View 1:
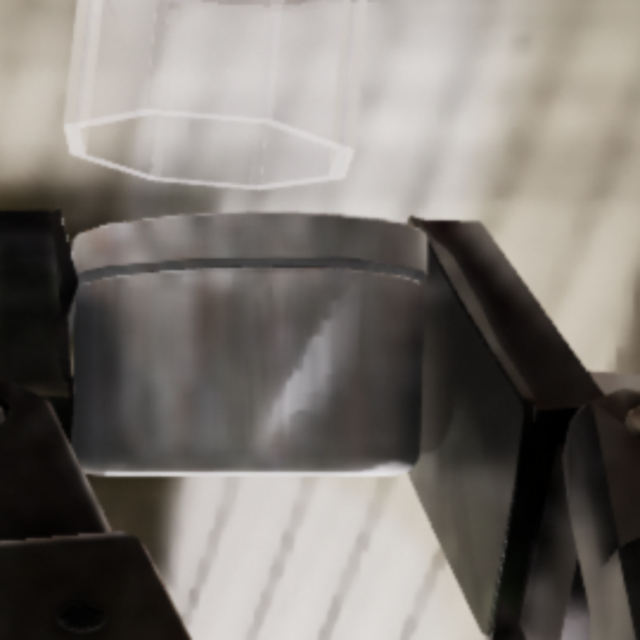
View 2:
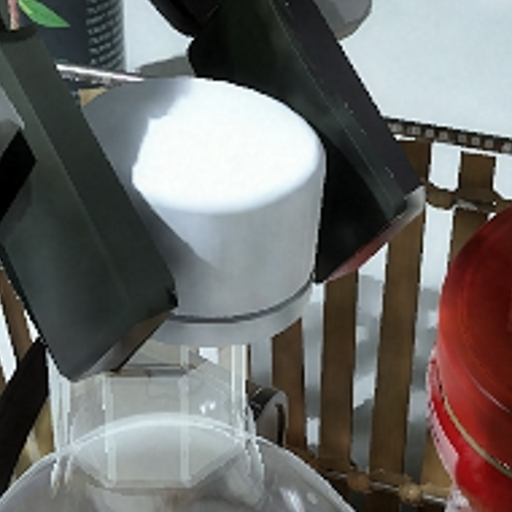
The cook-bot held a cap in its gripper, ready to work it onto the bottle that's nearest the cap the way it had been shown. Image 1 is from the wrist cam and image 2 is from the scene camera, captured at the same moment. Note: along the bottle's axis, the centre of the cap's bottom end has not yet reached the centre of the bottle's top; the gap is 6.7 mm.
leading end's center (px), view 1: (246, 239)
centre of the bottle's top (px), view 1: (207, 153)
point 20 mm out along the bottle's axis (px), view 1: (184, 378)
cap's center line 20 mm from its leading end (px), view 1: (250, 467)
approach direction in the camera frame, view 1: [0.12, -0.97, 0.19]
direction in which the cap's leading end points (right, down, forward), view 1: [0.00, -0.99, 0.14]
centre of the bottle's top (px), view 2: (147, 321)
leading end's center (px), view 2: (184, 272)
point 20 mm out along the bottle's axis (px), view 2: (141, 190)
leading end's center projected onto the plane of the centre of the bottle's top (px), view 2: (185, 315)
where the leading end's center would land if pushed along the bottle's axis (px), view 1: (253, 165)

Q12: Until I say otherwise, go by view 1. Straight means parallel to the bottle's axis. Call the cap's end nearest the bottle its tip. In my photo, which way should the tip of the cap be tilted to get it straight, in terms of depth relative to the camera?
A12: Away from the camera

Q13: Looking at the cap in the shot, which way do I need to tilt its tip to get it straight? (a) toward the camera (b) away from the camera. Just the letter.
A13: b

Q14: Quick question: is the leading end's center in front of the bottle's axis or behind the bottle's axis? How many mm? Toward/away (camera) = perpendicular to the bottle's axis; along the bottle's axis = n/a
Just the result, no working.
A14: behind, 2.7 mm

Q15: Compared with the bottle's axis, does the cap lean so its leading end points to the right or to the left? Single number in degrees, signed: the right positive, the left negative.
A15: -7
